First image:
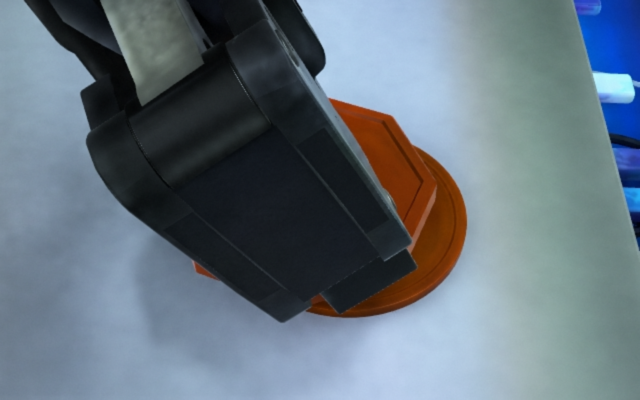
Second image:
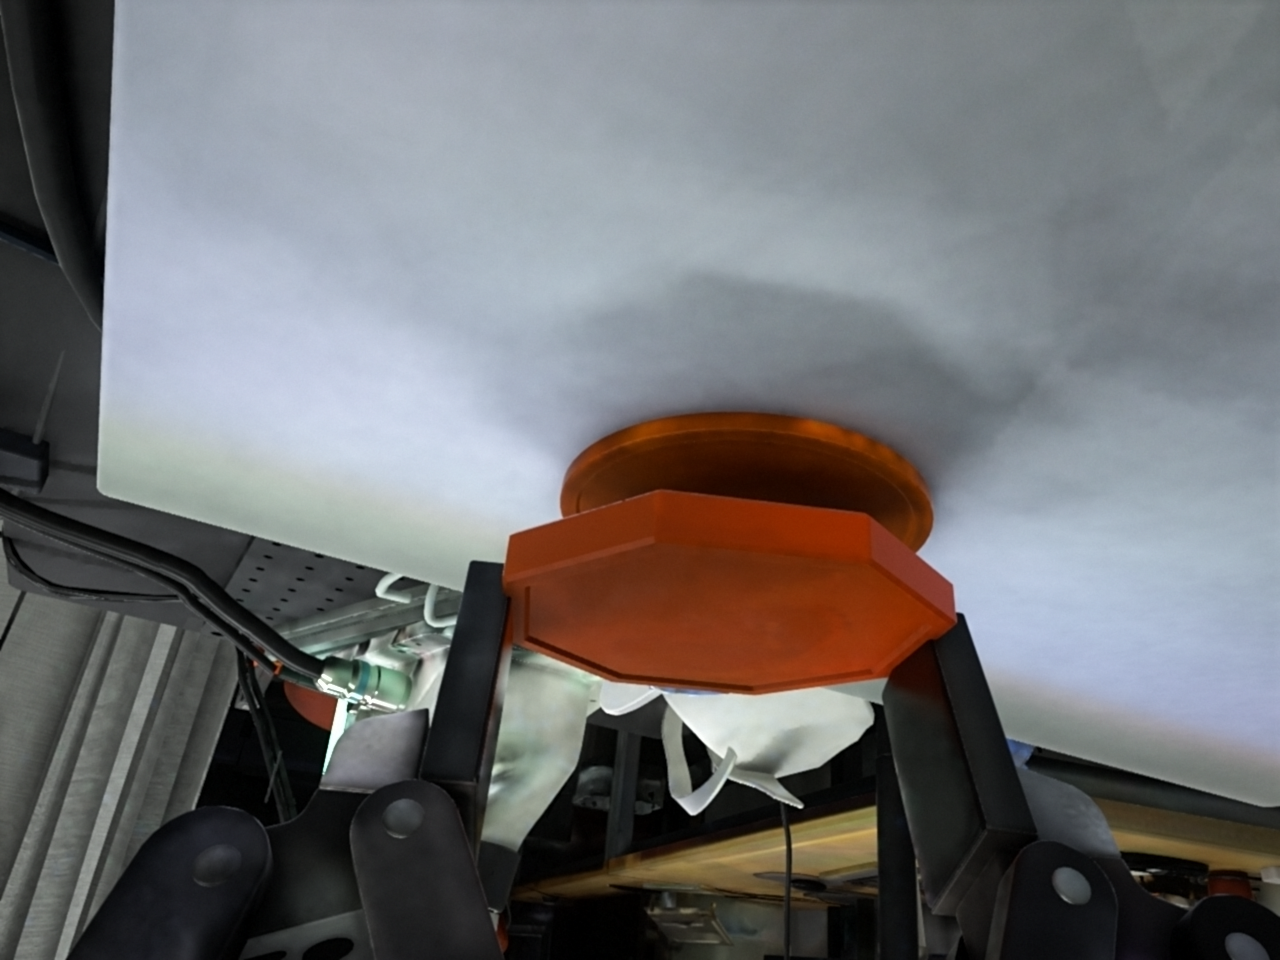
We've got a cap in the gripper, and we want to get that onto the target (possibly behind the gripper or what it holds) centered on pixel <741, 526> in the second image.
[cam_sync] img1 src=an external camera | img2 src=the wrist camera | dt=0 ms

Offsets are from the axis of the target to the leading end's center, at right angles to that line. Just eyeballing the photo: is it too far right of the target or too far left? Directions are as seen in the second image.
It's too far left.
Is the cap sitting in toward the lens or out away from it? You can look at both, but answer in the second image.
in
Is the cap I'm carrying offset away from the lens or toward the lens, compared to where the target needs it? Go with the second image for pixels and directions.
It's offset toward the lens.
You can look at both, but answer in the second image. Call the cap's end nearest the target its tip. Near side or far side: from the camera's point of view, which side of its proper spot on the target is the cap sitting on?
Near side
